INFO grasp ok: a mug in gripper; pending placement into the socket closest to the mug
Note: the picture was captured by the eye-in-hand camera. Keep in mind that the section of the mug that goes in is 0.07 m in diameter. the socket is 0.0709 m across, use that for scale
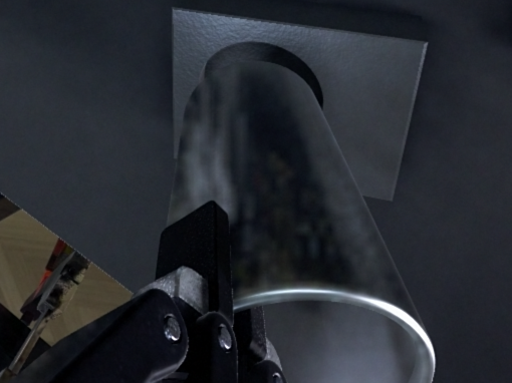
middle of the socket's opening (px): (258, 97)
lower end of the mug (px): (250, 116)
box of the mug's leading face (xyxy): [184, 59, 316, 166]
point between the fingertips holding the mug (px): (207, 234)
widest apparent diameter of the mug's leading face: 132 px
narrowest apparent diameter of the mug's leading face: 106 px
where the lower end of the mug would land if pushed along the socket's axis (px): (259, 90)
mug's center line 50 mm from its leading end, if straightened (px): (227, 187)
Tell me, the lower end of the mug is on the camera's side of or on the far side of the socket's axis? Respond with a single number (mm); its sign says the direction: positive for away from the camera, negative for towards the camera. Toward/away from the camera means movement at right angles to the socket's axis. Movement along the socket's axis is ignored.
-5
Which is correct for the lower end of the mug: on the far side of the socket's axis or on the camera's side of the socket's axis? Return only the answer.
camera's side
